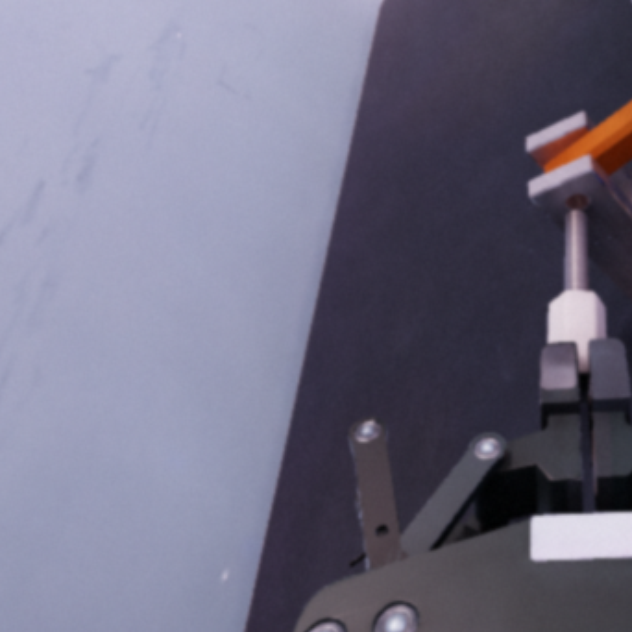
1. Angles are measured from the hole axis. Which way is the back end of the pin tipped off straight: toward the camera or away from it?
The back end is tipped toward the camera.

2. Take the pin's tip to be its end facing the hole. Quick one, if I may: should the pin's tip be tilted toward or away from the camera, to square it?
Toward

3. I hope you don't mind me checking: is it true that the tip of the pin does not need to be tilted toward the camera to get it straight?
No

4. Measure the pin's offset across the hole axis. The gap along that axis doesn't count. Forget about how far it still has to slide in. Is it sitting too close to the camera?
No

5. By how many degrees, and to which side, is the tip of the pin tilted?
4° to the right

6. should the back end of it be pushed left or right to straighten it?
right
